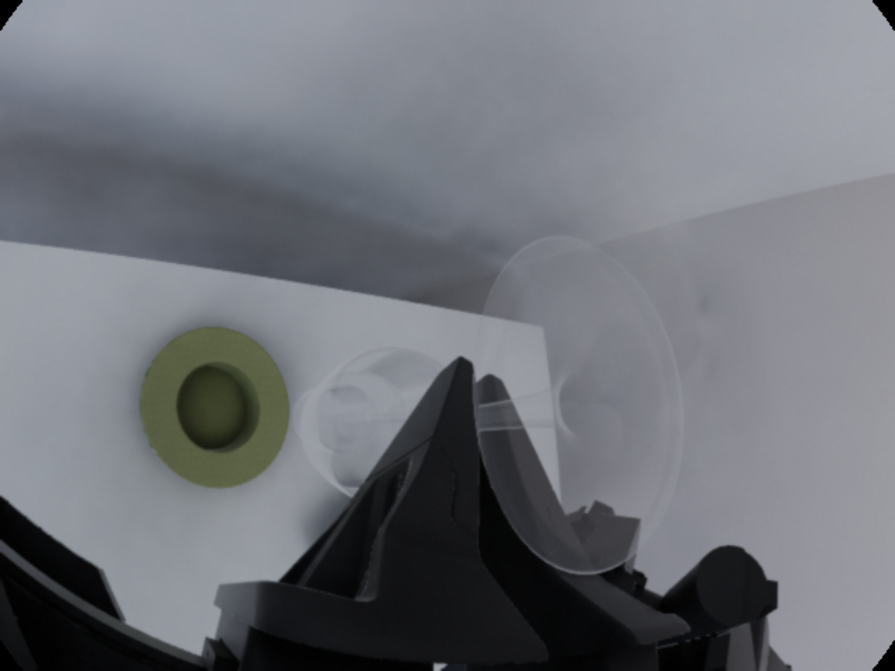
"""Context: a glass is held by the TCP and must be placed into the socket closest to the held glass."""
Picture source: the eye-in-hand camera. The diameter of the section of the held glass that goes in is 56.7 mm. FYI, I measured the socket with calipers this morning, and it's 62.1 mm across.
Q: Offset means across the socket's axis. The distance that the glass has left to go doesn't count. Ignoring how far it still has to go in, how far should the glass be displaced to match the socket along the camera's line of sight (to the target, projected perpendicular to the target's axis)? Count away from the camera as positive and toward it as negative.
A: -31.0 mm
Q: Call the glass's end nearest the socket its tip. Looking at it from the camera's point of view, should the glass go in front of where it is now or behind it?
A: front
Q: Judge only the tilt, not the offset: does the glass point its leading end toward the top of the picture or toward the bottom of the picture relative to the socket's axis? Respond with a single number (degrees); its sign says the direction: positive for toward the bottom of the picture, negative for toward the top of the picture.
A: 3
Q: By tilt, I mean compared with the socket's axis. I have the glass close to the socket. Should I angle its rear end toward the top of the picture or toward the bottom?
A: Bottom
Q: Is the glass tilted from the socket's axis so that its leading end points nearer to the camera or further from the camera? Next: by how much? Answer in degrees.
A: 19° further
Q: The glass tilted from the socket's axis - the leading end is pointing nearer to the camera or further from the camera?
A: Further
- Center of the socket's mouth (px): [219, 407]
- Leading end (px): [357, 429]
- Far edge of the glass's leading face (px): [410, 426]
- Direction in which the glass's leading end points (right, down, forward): [-0.51, 0.25, 0.82]
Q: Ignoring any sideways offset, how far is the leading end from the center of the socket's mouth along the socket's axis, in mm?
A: Can't tell exactly when looking along the axis: roughly 116 to 144 mm. A look from the side would settle it.
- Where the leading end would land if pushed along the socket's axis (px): [259, 424]
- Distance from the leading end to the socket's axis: 32.9 mm
